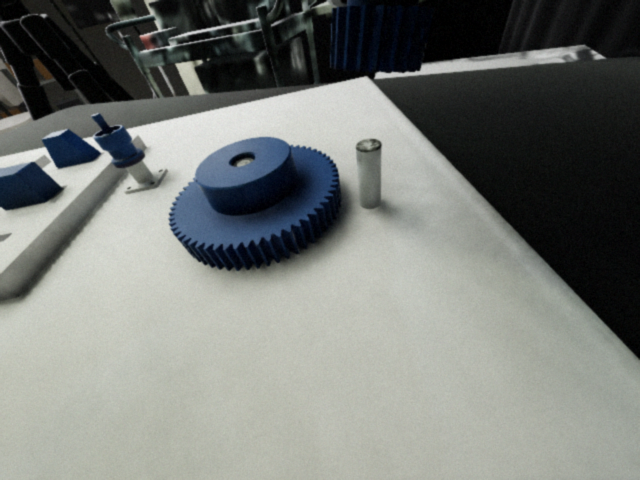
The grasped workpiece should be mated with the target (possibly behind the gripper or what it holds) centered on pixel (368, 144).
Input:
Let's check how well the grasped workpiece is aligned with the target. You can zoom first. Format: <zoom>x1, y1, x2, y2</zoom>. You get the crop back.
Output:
<zoom>230, 0, 480, 250</zoom>
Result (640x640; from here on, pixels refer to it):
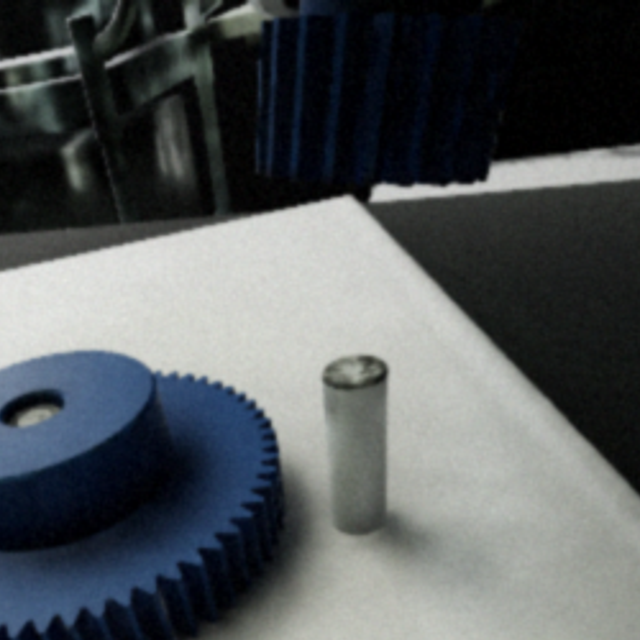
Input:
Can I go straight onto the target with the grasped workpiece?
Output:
Not yet. Swing the grasped workpiece's tail end 9° left and 8° toward the camera, pivoting on its lower end. Shift the grasped workpiece 1.9 mm left and 0.9 mm toward the camera. Then push it straight on.
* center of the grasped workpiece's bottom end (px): (369, 173)
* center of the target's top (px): (354, 369)
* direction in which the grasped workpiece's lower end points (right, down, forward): [-0.01, 0.77, 0.64]
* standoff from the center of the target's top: 18.9 mm
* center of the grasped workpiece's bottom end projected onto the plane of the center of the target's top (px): (370, 364)
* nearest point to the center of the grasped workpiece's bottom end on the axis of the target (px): (349, 179)
